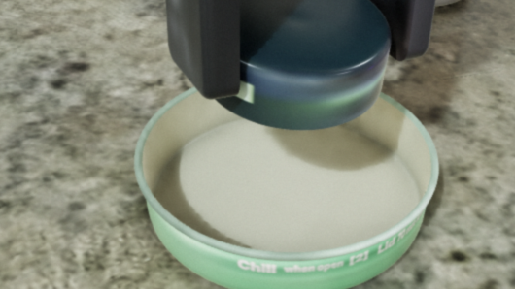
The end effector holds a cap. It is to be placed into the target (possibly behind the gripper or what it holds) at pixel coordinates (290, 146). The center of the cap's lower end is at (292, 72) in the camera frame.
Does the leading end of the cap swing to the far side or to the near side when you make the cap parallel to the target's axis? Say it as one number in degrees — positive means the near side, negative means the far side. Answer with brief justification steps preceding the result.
If it were straight, the cap would be seen about 59° from end-on
It's seen about 54° from end-on
Its top leans 59 - 54 = 5° to the near side, so its leading end points to the far side
=> 5

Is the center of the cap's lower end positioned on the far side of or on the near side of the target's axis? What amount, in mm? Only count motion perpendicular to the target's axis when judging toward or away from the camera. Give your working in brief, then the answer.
Leading end at (292, 72), target at (290, 146)
Gap along the axis ≈ 20.9 mm
Pushed straight in, it lands at (290, 146)
Its miss has a component of 0.1 px to the near side
Scale that way ≈ 2.5 px/mm
Offset = 0.1 / 2.5 = 0.0 mm
=> 0.0 mm

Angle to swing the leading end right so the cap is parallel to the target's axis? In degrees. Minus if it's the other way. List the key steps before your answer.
Leading end at (292, 72)
10 mm back along its center line: (295, 32)
If it were straight, that would be at (293, 30)
The difference has a component of 2.5 px right
At about 4.76 px/mm, that's 2.5 / 4.76 = 0.5 mm
Its top leans asin(0.5 / 10) = 3° that way, so its leading end points left
=> 3

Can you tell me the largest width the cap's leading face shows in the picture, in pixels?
183 px

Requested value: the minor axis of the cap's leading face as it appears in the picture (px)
108 px

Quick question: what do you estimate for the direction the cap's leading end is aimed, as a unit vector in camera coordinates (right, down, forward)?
[-0.13, 0.67, 0.73]
